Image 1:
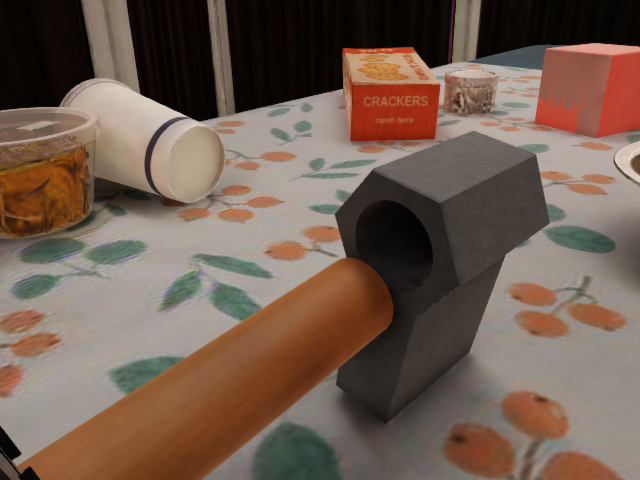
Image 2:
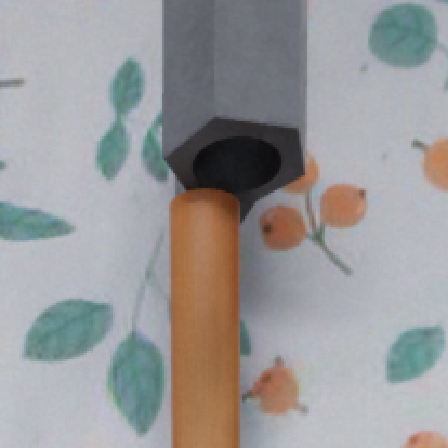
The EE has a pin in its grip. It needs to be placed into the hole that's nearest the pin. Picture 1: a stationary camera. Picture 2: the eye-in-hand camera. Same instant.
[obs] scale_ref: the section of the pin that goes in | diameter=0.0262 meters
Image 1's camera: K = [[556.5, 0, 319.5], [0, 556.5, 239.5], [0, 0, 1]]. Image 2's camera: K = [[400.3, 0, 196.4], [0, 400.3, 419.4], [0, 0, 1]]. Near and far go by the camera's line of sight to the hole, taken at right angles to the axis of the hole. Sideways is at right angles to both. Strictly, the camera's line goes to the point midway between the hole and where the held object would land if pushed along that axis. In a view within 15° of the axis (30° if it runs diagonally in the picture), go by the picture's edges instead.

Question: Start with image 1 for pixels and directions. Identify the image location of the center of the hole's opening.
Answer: (392, 247)
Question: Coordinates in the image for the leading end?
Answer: (361, 294)
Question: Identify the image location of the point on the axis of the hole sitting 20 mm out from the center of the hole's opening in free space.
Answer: (345, 272)
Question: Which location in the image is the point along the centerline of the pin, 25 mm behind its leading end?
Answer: (305, 335)
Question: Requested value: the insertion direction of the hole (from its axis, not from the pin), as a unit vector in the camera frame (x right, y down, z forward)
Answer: [0.70, -0.32, 0.64]
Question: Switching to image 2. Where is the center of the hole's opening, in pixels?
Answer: (236, 167)
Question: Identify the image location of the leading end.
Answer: (204, 203)
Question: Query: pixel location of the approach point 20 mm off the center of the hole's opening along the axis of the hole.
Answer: (235, 232)
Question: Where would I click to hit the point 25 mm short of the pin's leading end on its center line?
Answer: (204, 276)
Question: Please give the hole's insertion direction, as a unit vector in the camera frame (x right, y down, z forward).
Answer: [0.01, -1.00, -0.02]
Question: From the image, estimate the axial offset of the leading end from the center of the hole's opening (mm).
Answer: 1.7
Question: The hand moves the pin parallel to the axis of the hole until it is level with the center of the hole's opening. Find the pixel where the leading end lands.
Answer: (204, 199)
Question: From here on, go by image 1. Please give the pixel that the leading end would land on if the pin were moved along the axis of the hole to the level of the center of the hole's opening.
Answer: (365, 291)
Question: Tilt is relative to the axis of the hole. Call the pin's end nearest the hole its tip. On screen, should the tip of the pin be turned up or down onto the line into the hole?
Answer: down
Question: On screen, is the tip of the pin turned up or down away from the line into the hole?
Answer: up
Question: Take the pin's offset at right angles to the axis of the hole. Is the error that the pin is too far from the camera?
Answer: Yes
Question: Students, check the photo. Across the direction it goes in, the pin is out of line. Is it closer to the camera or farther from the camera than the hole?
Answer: Farther
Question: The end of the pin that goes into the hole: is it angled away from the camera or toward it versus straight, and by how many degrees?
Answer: Toward the camera, 3°
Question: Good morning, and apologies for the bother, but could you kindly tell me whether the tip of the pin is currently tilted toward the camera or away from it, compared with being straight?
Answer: Toward
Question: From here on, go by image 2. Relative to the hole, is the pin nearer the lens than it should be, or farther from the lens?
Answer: Farther
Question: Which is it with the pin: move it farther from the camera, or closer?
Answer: Move it closer to the camera, 18.1 mm.
